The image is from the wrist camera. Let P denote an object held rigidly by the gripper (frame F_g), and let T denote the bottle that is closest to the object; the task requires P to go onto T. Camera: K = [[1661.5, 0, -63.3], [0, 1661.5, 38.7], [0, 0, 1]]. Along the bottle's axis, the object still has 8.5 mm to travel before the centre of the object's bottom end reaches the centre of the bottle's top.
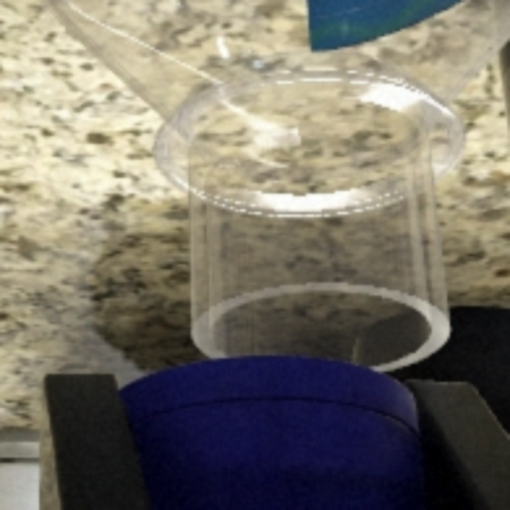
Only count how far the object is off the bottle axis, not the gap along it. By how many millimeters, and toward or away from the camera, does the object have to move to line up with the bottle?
2 mm away from the camera.
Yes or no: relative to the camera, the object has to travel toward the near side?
No
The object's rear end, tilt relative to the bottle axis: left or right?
right
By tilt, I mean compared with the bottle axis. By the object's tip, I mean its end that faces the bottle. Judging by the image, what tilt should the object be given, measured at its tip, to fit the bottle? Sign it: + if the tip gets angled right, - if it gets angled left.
2°
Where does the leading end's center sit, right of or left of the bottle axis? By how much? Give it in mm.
6 mm left
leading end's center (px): (256, 411)
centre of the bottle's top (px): (319, 334)
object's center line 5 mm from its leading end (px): (260, 461)
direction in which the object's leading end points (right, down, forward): [0.03, -0.85, 0.53]
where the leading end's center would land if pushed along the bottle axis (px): (252, 329)
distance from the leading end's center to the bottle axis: 7 mm
